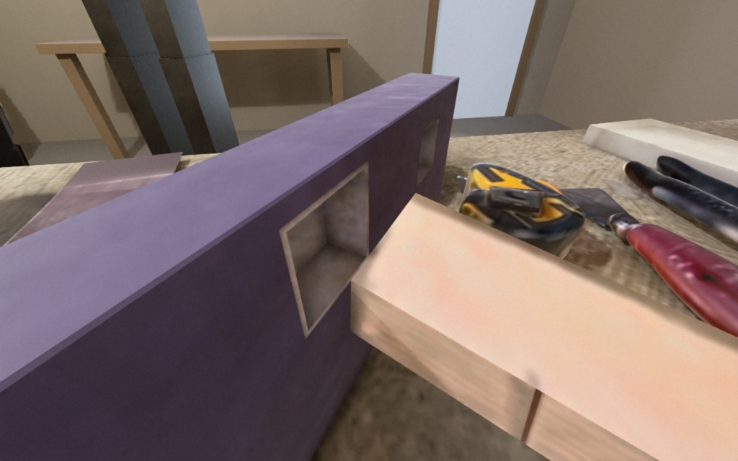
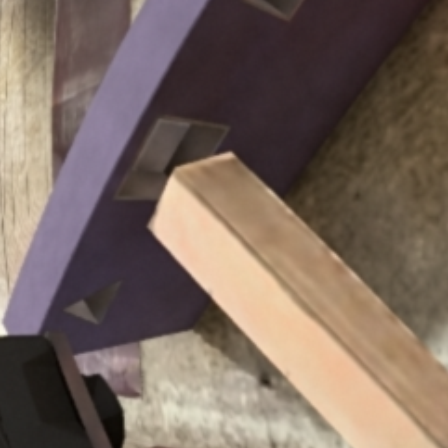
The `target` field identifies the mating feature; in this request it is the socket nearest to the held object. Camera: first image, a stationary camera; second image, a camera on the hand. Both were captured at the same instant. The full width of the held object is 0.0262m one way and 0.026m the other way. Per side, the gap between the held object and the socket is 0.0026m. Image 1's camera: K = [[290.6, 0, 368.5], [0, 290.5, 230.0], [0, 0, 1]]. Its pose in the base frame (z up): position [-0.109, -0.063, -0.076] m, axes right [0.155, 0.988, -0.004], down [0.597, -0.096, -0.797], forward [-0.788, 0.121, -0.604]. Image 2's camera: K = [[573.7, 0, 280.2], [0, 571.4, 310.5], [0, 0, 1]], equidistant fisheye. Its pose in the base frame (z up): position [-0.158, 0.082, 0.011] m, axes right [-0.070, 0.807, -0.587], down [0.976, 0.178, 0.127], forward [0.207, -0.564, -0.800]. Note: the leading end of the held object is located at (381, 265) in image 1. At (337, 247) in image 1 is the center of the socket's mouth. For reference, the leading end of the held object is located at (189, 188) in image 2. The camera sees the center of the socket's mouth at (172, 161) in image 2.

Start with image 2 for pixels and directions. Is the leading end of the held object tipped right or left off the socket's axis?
left

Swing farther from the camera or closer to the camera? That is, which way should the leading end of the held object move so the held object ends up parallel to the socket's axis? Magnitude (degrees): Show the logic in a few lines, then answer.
If it were straight, the held object would be seen about 56° from end-on
It's seen about 66° from end-on
Its back end leans 66 - 56 = 10° farther from the camera, so its leading end points closer to the camera
Answer: farther, 10 degrees

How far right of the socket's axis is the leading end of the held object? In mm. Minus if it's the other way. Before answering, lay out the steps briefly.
Leading end at (189, 188), socket at (172, 161)
Gap along the axis ≈ 13.2 mm
Pushed straight in, it lands at (168, 164)
Its miss has a component of 5.2 px left
Scale that way ≈ 2.95 px/mm
Offset = 5.2 / 2.95 = 1.8 mm
Answer: -1.8

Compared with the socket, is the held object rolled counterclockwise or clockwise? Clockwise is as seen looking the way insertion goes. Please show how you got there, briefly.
Across its leading end, its midline runs from (175, 216) to (204, 159)
Matched to the socket, that would run from (170, 217) to (209, 158)
So it's rolled about 11° counterclockwise
Answer: counterclockwise

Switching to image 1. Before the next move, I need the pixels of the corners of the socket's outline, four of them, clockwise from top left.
(286, 232), (365, 167), (366, 256), (308, 330)

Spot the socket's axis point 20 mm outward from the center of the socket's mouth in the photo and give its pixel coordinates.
(410, 273)

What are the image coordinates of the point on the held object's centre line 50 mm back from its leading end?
(614, 393)

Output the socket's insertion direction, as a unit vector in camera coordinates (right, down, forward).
[-0.88, -0.28, 0.37]

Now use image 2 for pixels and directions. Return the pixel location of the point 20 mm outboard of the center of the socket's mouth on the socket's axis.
(204, 198)

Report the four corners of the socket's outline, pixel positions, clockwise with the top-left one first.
(159, 118), (226, 129), (184, 197), (117, 196)

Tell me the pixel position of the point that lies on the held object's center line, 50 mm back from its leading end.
(294, 296)

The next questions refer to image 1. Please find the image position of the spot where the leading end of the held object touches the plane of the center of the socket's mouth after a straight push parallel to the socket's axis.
(334, 248)

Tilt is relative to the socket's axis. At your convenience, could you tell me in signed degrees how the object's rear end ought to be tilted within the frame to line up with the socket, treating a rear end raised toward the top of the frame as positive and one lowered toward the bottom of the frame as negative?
+9°

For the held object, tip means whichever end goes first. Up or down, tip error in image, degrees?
Up 9°
